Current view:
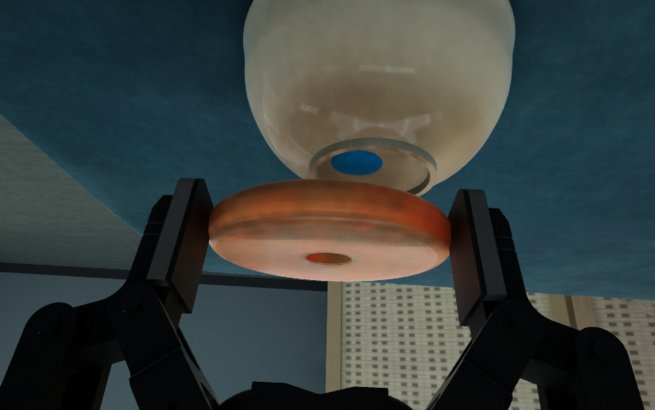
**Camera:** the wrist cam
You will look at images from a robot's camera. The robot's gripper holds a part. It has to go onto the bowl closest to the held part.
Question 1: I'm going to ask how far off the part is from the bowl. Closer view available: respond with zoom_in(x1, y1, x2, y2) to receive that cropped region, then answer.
zoom_in(130, 0, 510, 380)
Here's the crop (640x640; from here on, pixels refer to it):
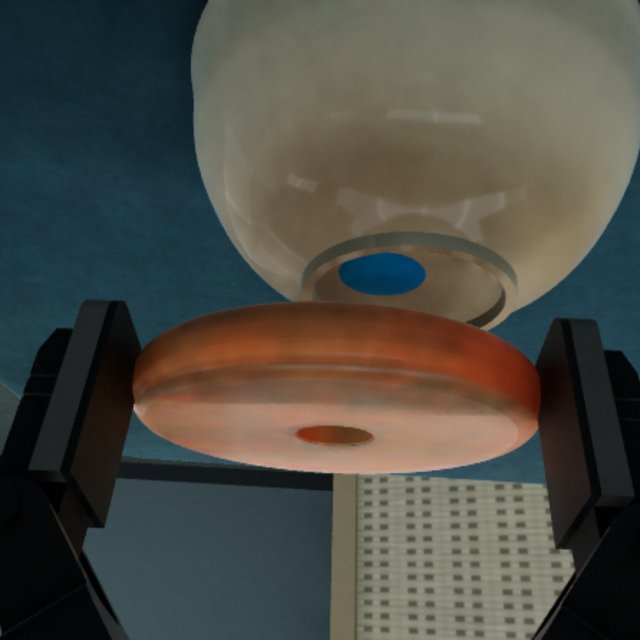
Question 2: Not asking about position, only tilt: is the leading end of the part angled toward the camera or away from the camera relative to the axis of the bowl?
Toward
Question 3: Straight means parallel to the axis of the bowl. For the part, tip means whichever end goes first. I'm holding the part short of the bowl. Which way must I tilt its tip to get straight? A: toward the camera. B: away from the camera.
B
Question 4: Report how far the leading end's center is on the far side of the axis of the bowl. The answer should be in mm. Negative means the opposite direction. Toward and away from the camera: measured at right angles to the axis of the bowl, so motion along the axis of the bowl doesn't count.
-1
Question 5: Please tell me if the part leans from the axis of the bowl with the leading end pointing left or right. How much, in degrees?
1 degree left
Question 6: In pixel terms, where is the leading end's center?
[337, 376]
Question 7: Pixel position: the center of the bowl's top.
[407, 301]
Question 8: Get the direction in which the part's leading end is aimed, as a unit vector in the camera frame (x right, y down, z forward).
[0.04, -0.93, 0.36]
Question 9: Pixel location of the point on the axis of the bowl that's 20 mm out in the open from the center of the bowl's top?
[405, 380]
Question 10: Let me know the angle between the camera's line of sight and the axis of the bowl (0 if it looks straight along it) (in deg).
62
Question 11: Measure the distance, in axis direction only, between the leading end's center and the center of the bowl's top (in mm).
20
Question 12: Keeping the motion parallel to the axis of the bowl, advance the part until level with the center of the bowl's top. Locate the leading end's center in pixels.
[342, 297]
